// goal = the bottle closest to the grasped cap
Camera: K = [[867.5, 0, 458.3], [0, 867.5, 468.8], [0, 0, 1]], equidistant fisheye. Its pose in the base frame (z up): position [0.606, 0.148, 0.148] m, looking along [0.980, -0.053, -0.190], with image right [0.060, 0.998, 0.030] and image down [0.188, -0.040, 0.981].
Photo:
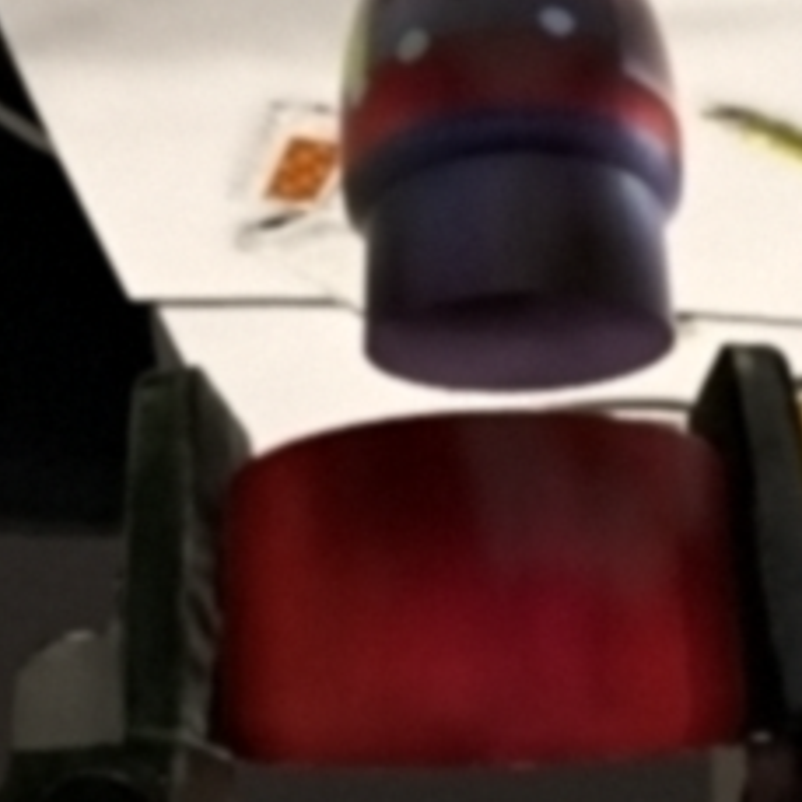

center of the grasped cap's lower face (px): [473, 494]
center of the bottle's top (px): [520, 353]
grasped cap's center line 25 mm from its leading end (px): [481, 735]
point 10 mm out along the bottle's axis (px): [524, 426]
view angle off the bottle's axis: 72°
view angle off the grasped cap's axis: 75°
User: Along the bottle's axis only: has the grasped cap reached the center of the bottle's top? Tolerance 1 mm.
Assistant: no
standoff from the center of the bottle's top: 22.0 mm
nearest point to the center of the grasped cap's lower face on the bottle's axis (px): [528, 517]
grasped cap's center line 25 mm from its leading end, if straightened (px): [481, 734]
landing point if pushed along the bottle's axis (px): [466, 298]
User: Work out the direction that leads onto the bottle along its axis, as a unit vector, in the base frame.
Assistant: [0.00, 0.00, -1.00]
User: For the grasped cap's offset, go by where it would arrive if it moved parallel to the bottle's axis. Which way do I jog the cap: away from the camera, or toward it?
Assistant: away
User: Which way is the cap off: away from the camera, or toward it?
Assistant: toward
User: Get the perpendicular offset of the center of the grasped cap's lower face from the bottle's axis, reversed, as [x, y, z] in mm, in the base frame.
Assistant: [20.2, 6.1, 0.0]
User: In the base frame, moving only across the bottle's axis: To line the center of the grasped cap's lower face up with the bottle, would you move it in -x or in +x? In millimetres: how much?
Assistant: +x, 20.2 mm
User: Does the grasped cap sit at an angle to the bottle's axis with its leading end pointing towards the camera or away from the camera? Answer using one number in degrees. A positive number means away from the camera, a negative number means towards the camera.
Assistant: +6
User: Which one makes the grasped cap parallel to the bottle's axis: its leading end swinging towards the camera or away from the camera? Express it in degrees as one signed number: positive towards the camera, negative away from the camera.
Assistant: +6
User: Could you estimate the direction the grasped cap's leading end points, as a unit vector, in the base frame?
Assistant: [0.11, 0.00, -0.99]
